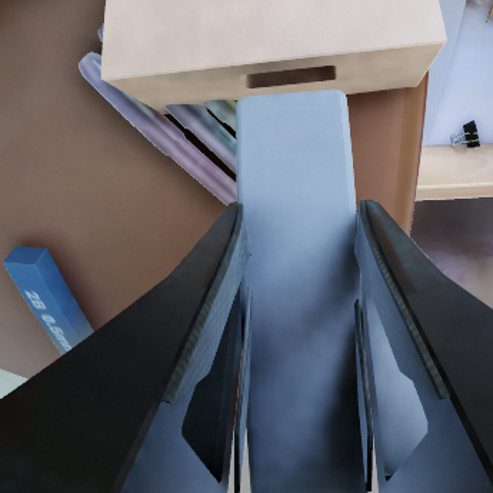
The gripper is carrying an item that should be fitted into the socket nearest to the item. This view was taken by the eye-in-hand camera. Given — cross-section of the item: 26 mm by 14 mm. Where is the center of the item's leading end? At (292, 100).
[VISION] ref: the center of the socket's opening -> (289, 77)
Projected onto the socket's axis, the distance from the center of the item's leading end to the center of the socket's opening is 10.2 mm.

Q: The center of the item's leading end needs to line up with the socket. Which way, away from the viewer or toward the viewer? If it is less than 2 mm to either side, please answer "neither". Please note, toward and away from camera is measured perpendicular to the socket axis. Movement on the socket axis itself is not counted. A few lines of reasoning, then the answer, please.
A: Leading end at (292, 100), socket at (289, 77)
Gap along the axis ≈ 10.2 mm
Pushed straight in, it lands at (288, 61)
Its miss has a component of 16.1 px toward the viewer
Scale that way ≈ 1.13 px/mm
Offset = 16.1 / 1.13 = 14.2 mm
So: Away
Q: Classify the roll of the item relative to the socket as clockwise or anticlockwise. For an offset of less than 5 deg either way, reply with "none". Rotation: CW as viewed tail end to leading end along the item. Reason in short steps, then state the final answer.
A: Across its leading end, its midline runs from (241, 104) to (344, 96)
Matched to the socket, that would run from (241, 105) to (344, 96)
So it's rolled about 1° clockwise
So: none
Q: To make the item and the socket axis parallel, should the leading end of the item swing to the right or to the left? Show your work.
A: Leading end at (292, 100)
50 mm back along its center line: (302, 310)
If it were straight, that would be at (308, 306)
The difference has a component of 6.1 px to the left
At about 4.38 px/mm, that's 6.1 / 4.38 = 1.4 mm
Its tail end leans asin(1.4 / 50) = 2° that way, so its leading end points to the right
So: Left
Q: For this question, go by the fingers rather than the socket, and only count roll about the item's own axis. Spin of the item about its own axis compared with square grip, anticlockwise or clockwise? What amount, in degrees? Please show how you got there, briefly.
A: Across its leading end, its midline runs from (241, 104) to (344, 96)
Square in the fingers, that would run from (240, 103) to (343, 98)
So it's rolled about 5° anticlockwise
So: 5 deg anticlockwise
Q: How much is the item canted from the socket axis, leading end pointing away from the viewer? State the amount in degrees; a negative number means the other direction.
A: +6
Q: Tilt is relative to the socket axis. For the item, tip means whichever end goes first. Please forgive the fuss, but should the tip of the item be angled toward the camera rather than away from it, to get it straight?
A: Yes
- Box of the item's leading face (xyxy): [235, 86, 344, 113]
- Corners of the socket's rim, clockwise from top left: (237, 75), (336, 64), (336, 79), (247, 89)
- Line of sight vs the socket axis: 74 deg
